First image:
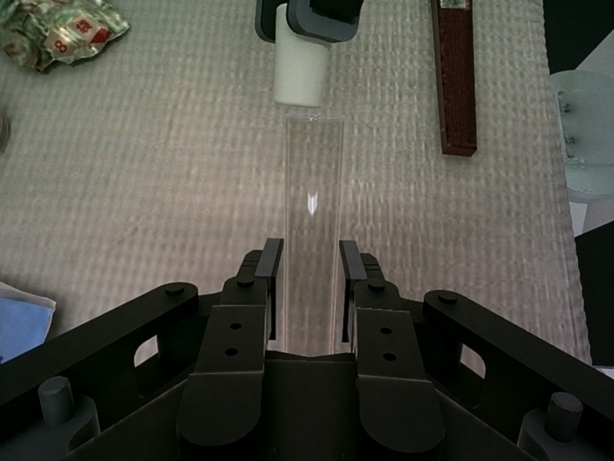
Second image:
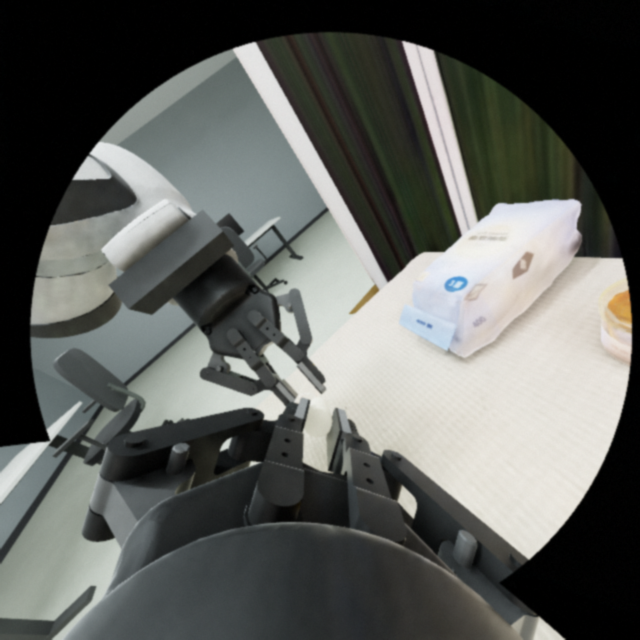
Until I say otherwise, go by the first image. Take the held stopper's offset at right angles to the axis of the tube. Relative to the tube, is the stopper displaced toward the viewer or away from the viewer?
Away from the viewer

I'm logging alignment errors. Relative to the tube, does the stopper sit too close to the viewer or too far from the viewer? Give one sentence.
It sits too far from the viewer.

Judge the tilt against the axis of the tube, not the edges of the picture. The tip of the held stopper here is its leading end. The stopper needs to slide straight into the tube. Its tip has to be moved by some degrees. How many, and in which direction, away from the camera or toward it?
4 degrees, away from the camera.

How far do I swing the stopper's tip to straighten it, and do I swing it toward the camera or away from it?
4°, away from the camera

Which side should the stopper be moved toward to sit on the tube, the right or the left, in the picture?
right

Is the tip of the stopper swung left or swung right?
It's swung left.
